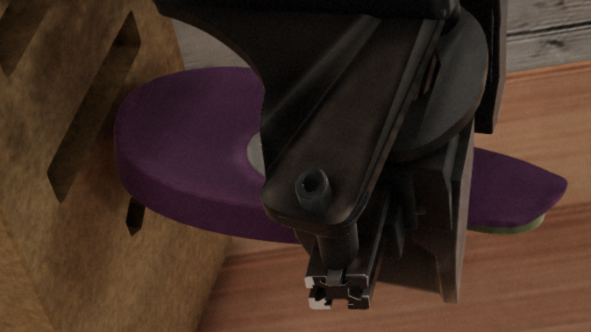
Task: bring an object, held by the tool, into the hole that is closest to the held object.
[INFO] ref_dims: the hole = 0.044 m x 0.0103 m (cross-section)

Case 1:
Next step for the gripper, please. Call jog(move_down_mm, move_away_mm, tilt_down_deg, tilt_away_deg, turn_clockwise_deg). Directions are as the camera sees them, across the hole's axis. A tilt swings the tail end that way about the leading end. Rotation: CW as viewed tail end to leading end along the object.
jog(-3.4, -6.4, -3, -11, -12)
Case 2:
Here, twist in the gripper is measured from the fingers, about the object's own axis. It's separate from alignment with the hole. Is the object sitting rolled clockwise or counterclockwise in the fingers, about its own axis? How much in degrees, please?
clockwise, 17.3°
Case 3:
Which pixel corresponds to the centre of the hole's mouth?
x=96, y=104
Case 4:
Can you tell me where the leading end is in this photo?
x=117, y=124
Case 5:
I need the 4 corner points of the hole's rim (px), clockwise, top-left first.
x=131, y=7, x=142, y=44, x=60, y=207, x=45, y=171
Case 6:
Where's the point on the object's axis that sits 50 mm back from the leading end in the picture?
x=366, y=169
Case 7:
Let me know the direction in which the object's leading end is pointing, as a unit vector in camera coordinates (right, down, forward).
[-0.97, -0.19, 0.14]
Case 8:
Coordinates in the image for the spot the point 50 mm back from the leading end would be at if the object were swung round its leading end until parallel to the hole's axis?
x=361, y=157
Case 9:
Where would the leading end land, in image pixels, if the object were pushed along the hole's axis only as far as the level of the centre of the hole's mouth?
x=108, y=123
